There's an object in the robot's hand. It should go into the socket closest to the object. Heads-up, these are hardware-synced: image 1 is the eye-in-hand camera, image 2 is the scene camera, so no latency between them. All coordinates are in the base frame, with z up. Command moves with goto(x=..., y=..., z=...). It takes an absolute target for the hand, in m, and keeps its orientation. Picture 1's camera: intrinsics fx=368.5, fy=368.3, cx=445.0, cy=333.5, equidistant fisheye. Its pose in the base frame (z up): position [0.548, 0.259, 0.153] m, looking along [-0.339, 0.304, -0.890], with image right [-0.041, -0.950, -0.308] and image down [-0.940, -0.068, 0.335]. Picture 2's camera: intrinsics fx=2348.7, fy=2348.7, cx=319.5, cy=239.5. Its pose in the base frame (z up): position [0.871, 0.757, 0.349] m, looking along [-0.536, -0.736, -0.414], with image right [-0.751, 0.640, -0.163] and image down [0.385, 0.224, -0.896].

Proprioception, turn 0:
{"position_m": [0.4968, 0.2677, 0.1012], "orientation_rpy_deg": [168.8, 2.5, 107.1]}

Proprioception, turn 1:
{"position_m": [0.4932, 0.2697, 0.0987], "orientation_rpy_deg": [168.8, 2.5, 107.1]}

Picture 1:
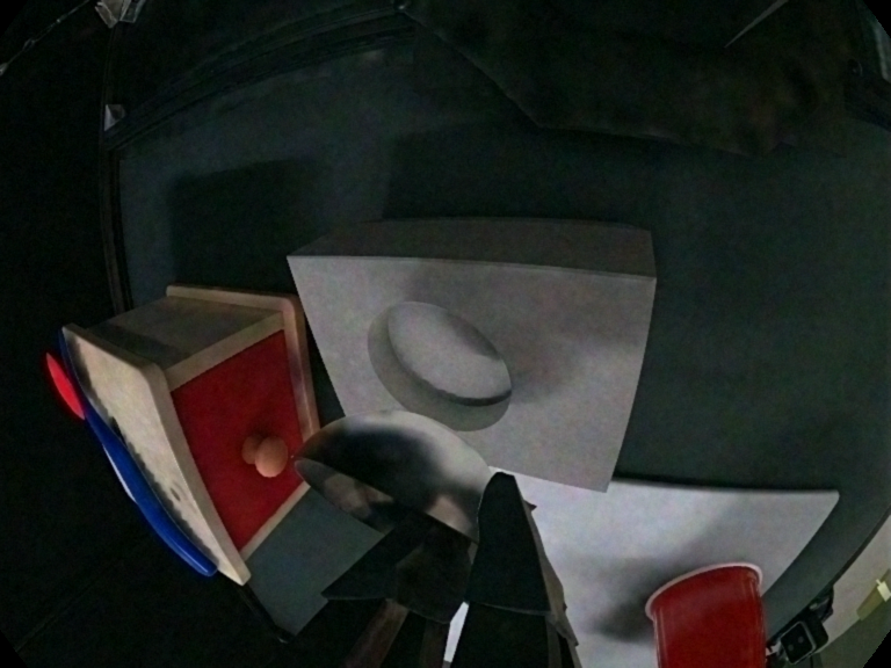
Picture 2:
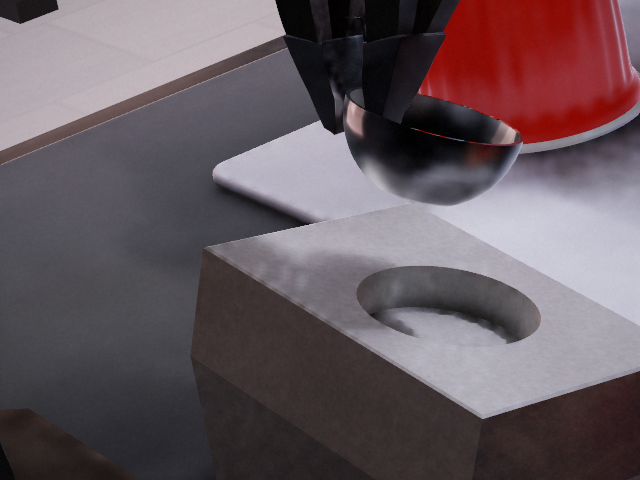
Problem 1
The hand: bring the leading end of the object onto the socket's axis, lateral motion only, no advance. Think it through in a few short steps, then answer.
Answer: Now at [0.4932, 0.2697, 0.0987]
Move by [-0.0045, 0.0150, -0.0037]
x: 0.4932 - 0.0045 = 0.4887
y: 0.2697 + 0.0150 = 0.2847
z: 0.0987 - 0.0037 = 0.0950
Answer: goto(x=0.4887, y=0.2847, z=0.0950)
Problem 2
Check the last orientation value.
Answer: [168.8, 2.5, 107.1]
